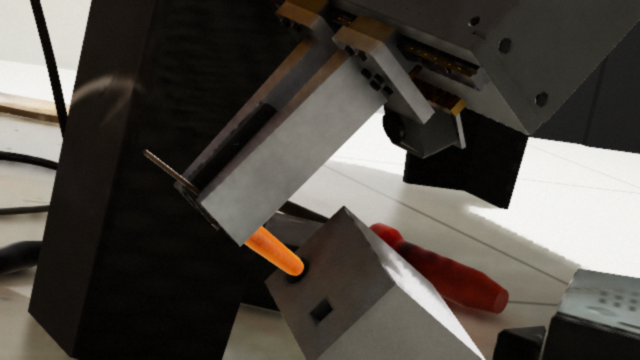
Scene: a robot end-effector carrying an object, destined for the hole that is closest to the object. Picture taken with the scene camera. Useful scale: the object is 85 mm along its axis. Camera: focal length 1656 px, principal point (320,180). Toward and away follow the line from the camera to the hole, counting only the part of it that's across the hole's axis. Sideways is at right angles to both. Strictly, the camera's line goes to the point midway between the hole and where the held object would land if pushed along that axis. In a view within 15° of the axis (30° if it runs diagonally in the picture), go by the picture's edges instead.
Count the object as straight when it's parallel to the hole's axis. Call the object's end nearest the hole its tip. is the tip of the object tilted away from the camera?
yes

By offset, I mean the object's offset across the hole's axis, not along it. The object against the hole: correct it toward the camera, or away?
away

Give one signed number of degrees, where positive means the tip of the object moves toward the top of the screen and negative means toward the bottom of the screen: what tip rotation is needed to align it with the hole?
-2
